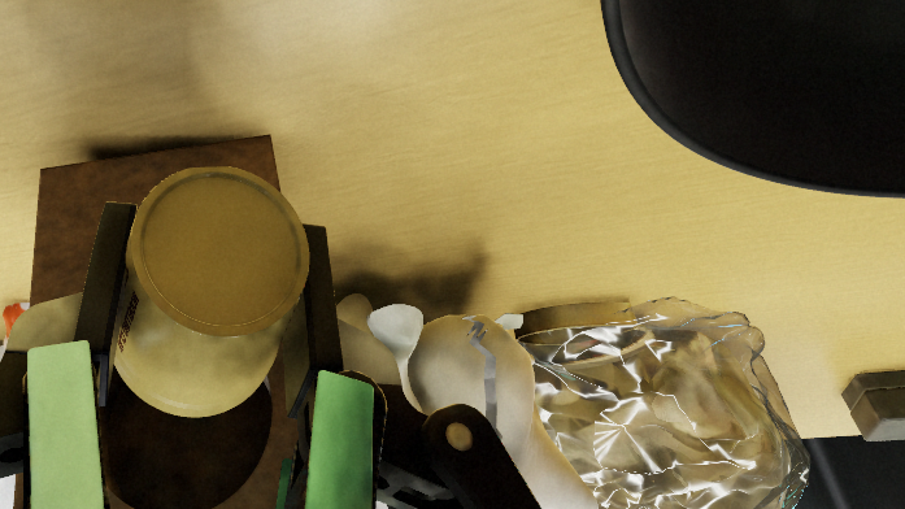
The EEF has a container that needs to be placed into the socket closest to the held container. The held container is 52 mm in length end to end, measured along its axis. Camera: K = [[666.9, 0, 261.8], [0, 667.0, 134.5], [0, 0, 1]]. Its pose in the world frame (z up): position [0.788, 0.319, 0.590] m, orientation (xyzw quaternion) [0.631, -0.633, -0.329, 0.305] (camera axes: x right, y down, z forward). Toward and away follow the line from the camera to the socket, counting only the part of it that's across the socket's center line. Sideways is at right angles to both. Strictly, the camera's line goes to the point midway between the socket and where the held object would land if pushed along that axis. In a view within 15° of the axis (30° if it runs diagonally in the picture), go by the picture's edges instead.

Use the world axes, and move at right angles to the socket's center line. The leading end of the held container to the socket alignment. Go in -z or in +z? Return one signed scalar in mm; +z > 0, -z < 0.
+17

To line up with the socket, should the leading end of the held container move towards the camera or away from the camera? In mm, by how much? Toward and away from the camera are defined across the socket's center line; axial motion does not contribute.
towards, 11 mm

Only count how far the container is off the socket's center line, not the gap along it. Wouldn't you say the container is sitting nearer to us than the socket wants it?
No

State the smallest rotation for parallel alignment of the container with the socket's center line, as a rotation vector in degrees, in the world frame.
[0, 2, 15]

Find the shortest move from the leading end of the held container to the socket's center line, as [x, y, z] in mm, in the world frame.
[-0.3, 5.3, 16.6]

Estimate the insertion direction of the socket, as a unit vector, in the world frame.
[-1.00, -0.05, 0.00]

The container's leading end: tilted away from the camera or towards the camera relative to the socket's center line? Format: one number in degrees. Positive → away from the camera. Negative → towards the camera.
+9

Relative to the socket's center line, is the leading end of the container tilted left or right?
left

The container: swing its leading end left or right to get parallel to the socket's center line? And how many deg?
right, 12°
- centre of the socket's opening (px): (178, 406)
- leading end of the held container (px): (193, 323)
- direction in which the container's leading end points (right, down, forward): [-0.20, 0.56, 0.81]
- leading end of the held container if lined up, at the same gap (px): (166, 387)
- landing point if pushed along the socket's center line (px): (202, 346)
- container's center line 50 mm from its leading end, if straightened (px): (156, 232)
